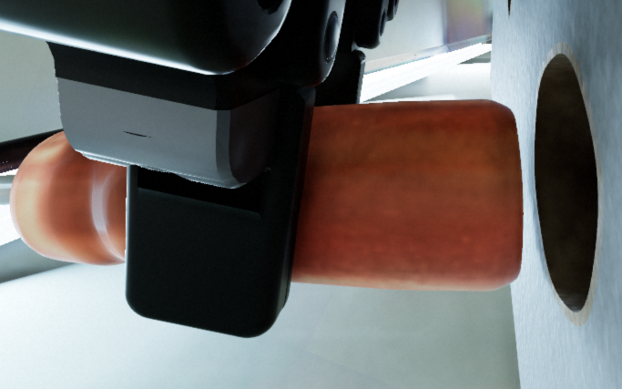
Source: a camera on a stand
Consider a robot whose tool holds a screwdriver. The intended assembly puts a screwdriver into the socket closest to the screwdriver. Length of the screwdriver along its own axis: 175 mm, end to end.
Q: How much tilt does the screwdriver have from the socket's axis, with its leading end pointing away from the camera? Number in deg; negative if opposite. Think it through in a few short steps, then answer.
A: Leading end at [514, 190]
50 mm back along its center line: [243, 192]
If it were straight, that would be at [241, 193]
The difference has a component of 2.1 px further from the camera
At about 2.76 px/mm, that's 2.1 / 2.76 = 0.8 mm
Its back end leans asin(0.8 / 50) = 1° that way, so its leading end points nearer to the camera
So: -1
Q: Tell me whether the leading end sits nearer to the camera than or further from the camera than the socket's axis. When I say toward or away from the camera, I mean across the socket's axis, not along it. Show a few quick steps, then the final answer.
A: Leading end at [514, 190], socket at [556, 177]
Gap along the axis ≈ 4.7 mm
Pushed straight in, it lands at [542, 190]
Its miss has a component of 15.1 px further from the camera
Scale that way ≈ 1.29 px/mm
Offset = 15.1 / 1.29 = 11.7 mm
So: Further
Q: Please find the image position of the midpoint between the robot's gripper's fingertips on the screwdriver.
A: [262, 248]
